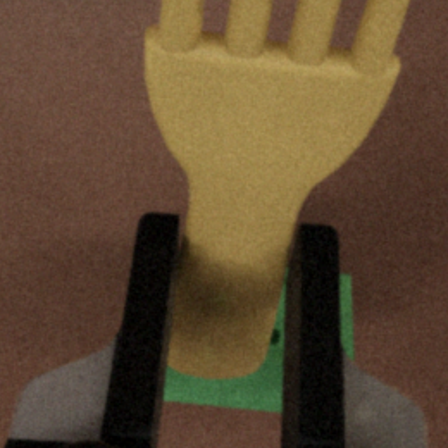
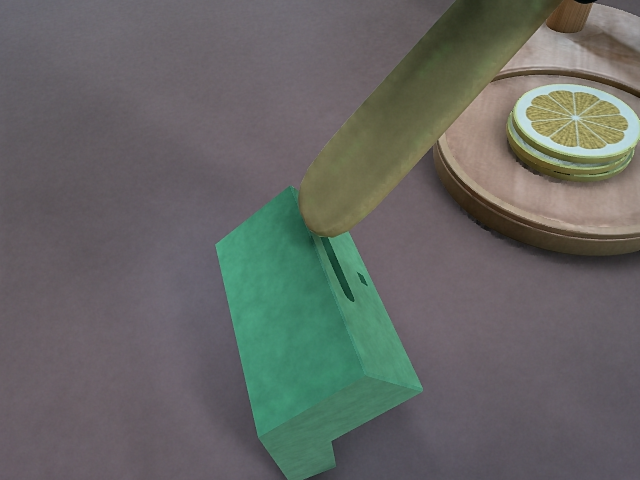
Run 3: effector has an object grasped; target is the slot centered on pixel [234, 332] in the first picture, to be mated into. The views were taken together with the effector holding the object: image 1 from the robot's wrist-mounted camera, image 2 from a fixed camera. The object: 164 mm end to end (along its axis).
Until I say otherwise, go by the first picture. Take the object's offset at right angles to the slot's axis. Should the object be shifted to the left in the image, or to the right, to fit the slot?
It should be shifted to the right.
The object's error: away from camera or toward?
Toward the camera.
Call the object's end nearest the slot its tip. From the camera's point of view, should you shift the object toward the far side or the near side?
The far side
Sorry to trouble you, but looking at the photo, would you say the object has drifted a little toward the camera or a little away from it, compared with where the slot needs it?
toward
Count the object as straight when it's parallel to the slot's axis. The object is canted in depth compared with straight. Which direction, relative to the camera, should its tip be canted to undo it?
Toward the camera
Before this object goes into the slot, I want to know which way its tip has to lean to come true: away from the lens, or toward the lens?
Toward the lens
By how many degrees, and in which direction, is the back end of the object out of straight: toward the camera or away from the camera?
11°, toward the camera
